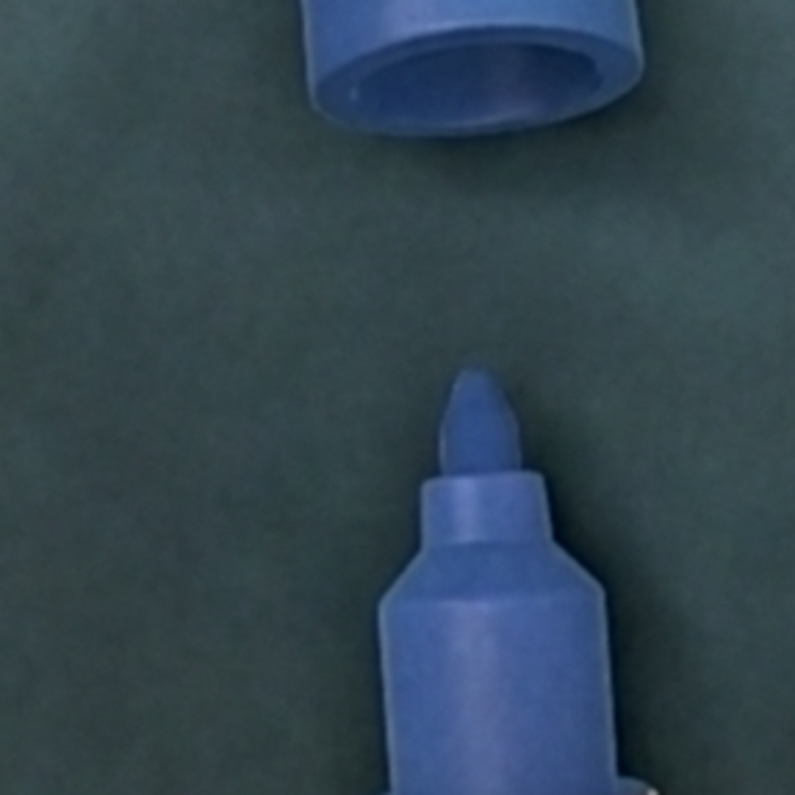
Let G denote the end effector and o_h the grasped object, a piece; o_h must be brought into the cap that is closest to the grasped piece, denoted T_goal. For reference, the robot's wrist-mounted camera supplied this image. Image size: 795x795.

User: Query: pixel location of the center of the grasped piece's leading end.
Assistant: (474, 370)
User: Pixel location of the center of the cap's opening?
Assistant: (477, 88)
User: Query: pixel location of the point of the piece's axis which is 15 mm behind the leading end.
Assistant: (492, 621)
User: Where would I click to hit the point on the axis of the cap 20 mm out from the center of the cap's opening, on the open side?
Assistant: (512, 423)
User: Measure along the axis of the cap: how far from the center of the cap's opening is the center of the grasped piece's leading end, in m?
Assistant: 0.0164 m
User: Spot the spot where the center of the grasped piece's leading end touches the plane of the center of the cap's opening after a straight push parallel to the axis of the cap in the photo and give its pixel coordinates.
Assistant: (447, 111)
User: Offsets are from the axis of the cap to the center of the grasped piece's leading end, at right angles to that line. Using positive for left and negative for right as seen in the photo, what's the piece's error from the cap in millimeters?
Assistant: +1.9 mm
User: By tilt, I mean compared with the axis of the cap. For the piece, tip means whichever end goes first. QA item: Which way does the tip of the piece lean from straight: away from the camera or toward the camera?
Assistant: The tip leans 4° away from the camera.
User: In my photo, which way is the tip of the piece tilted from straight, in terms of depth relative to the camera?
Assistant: Away from the camera
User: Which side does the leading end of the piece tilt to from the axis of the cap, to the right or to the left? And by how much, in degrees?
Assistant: Right, 1°
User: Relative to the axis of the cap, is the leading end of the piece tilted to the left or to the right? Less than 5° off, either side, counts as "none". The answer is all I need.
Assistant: none
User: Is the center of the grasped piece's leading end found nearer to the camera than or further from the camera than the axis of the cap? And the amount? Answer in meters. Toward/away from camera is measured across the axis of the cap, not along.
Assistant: Further, 0.0037 m
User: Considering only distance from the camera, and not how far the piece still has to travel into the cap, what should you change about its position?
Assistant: Move it closer to the camera
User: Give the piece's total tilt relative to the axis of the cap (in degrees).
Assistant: 5°
